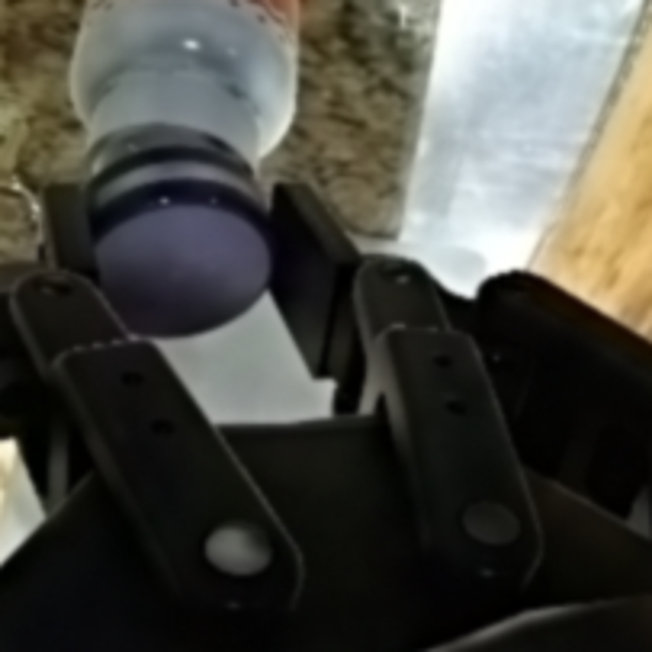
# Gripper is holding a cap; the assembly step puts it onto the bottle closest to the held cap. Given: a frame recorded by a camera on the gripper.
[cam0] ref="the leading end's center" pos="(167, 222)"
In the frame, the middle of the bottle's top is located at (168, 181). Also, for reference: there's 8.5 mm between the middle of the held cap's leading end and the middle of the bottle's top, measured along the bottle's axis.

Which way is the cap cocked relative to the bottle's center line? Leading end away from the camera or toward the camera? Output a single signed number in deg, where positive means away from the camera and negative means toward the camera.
13
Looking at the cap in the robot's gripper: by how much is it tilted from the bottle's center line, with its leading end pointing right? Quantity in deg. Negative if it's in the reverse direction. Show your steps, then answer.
Leading end at (167, 222)
10 mm back along its center line: (173, 258)
If it were straight, that would be at (160, 264)
The difference has a component of 11.8 px right
At about 5.18 px/mm, that's 11.8 / 5.18 = 2.3 mm
Its rear end leans asin(2.3 / 10) = 13° that way, so its leading end points left
=> -13
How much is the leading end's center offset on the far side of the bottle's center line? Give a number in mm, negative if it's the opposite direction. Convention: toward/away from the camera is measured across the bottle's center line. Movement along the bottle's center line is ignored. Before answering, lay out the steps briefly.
Leading end at (167, 222), bottle at (168, 181)
Gap along the axis ≈ 8.5 mm
Pushed straight on, it lands at (173, 188)
Its miss has a component of 6.0 px away from the camera
Scale that way ≈ 2.96 px/mm
Offset = 6.0 / 2.96 = 2.0 mm
=> 2.0
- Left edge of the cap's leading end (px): (68, 222)
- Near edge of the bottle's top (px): (177, 124)
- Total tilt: 18 degrees
